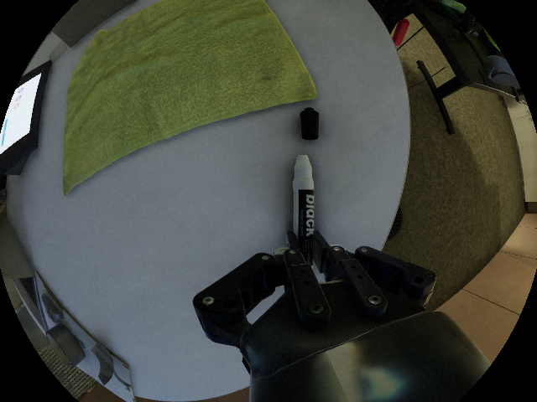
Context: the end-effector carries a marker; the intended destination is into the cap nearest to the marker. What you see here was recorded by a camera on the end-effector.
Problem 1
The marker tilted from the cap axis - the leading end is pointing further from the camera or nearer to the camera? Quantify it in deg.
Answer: Nearer, 2°

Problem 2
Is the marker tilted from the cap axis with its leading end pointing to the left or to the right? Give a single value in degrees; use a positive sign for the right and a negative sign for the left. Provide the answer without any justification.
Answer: -2

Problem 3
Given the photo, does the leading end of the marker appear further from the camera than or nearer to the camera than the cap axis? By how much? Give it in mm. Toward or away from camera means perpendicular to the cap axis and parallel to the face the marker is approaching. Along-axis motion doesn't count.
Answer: Can't tell exactly from this view: somewhere between 10 mm nearer and 2 mm further. A closer look or another angle would help.

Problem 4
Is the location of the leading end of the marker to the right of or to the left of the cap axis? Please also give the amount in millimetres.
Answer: Left, 6 mm

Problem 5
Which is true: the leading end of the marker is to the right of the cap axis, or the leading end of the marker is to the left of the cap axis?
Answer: Left
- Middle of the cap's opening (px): [310, 137]
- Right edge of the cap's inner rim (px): [318, 137]
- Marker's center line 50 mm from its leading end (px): [303, 215]
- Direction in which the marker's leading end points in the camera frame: [-0.01, -1.00, -0.02]
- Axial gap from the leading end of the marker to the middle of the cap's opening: 18 mm
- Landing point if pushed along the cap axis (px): [302, 135]
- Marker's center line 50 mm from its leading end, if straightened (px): [301, 216]
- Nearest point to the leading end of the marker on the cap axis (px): [310, 157]
